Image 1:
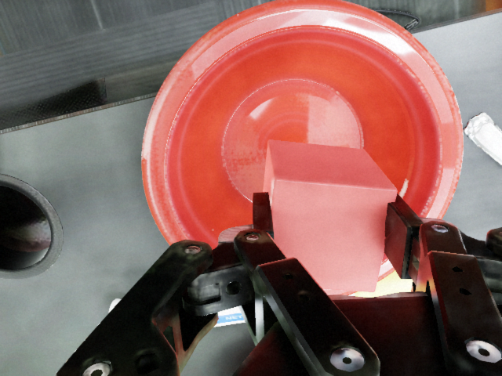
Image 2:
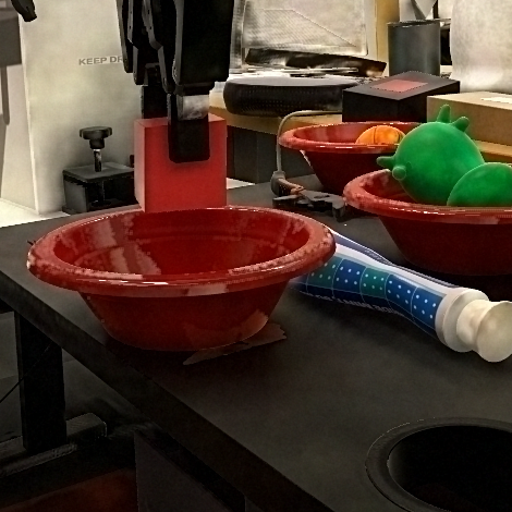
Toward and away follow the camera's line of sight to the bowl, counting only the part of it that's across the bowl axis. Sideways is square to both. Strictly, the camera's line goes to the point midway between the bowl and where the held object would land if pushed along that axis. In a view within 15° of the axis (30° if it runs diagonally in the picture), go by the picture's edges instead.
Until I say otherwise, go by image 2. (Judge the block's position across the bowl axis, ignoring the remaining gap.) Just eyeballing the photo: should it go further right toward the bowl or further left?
It should go further right.

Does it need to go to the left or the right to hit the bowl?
right

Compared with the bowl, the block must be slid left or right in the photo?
Right
